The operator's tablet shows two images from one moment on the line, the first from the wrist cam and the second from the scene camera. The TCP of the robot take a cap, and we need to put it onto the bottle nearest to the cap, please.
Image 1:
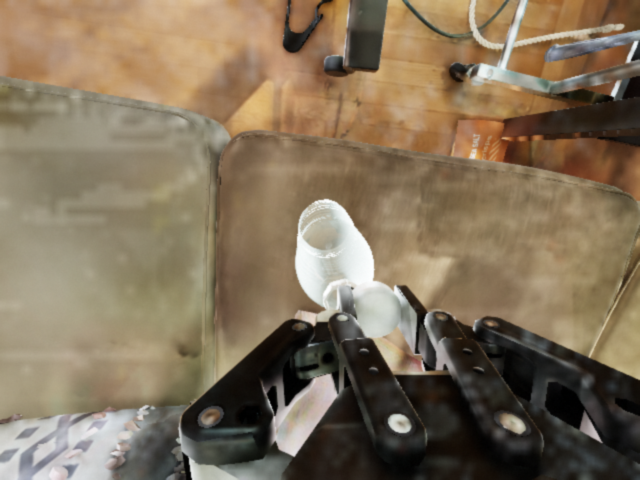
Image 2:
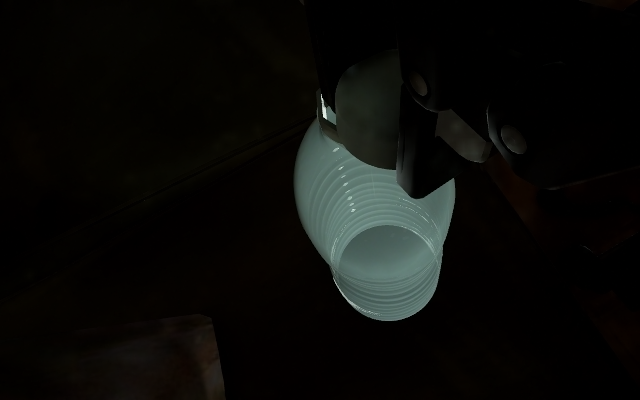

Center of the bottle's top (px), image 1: [344, 303]
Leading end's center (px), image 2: [393, 122]
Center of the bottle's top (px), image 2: [357, 98]
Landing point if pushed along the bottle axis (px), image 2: [394, 133]
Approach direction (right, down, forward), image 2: [0.18, 0.40, 0.90]
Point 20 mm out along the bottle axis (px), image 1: [348, 322]
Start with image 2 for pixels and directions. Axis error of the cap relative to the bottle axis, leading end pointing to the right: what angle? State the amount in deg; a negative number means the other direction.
-7
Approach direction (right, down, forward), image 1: [-0.04, -0.30, 0.95]
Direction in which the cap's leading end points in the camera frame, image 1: [-0.01, -0.15, 0.99]
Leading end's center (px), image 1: [371, 305]
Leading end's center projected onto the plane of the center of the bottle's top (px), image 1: [369, 300]
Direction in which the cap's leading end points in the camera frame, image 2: [0.06, 0.51, 0.86]
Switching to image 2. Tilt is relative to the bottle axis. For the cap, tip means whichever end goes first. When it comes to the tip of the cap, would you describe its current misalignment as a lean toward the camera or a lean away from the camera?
Toward
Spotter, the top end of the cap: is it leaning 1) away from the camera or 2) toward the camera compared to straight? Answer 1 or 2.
1
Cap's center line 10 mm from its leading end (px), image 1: [375, 312]
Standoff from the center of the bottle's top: 5.0 mm
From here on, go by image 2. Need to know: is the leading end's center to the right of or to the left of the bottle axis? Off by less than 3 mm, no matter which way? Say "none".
Right
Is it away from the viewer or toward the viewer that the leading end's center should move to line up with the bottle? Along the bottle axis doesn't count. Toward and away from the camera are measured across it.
Away
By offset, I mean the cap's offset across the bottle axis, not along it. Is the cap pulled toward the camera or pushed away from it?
pulled
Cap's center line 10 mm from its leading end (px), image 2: [396, 95]
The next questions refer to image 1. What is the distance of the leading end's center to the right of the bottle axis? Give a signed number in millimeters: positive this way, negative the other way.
15.2
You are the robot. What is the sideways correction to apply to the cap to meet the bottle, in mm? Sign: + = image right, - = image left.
-15.2 mm
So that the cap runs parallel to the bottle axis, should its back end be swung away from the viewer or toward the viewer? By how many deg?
9° away
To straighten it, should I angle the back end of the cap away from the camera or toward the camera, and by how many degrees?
Away from the camera, 9 degrees
